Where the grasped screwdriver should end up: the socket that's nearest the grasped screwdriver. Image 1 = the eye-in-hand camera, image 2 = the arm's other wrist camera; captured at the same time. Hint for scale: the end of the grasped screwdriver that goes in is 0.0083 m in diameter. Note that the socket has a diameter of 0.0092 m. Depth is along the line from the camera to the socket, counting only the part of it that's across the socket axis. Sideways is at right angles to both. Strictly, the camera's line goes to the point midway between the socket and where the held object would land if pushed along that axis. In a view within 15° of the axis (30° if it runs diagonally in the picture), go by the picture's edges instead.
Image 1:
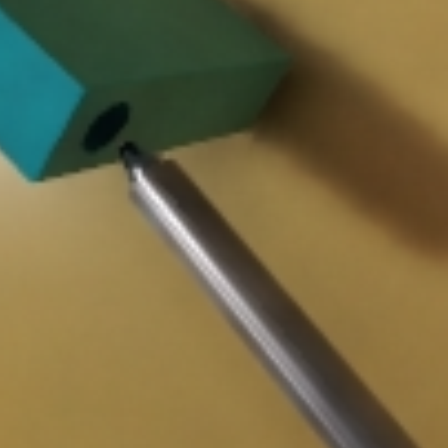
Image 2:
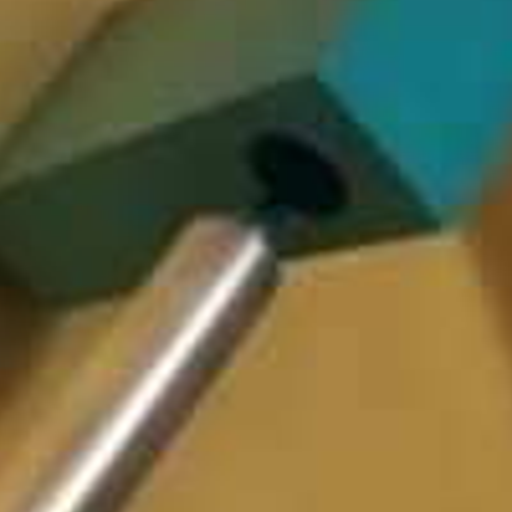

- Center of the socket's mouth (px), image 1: [106, 128]
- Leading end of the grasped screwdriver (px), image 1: [123, 144]
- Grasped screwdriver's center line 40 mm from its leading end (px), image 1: [315, 375]
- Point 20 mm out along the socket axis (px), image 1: [205, 222]
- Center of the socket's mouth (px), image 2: [296, 176]
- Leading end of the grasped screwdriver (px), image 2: [273, 203]
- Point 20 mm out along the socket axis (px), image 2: [176, 351]
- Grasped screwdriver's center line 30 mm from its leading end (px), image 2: [84, 461]
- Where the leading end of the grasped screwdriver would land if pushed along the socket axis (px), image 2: [292, 175]
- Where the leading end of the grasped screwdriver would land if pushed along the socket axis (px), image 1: [107, 128]
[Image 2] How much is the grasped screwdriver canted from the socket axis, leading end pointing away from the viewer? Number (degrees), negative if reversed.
7
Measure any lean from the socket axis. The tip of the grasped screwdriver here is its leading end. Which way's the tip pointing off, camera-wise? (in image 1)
Away from the camera.
